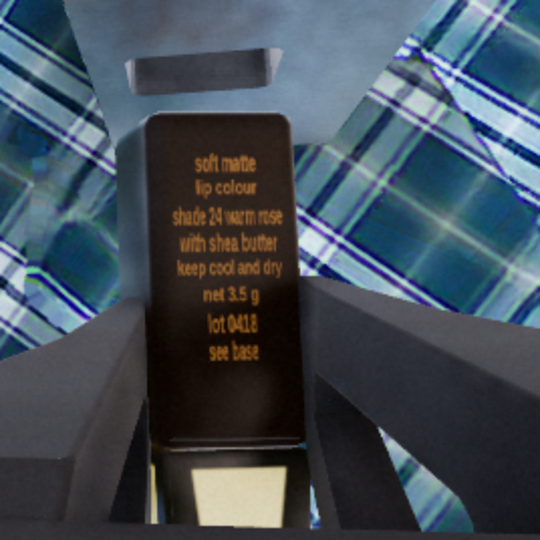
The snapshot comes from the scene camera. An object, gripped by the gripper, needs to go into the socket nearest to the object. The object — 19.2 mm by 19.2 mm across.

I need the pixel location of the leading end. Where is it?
(197, 124)

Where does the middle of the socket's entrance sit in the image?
(201, 74)

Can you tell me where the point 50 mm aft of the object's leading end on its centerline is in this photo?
(215, 505)

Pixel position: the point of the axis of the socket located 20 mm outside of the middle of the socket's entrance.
(208, 216)

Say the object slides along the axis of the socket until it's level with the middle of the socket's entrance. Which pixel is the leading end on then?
(195, 67)

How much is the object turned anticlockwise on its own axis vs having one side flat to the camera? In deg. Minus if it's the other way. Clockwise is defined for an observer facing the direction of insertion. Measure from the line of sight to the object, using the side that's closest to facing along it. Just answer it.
-19

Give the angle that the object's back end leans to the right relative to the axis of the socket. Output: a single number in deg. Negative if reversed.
0

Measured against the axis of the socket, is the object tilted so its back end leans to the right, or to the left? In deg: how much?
0°

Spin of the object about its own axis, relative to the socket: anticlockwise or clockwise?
Clockwise

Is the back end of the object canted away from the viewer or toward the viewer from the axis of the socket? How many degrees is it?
Away, 1°

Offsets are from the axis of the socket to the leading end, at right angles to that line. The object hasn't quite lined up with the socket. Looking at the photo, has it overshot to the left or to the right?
It has overshot to the left.

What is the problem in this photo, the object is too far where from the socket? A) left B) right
A

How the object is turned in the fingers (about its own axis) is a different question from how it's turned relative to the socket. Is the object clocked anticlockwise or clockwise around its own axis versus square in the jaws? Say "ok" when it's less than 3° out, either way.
Clockwise

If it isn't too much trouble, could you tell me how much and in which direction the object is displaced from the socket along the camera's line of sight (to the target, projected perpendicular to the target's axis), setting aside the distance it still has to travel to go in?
3.6 mm toward the camera
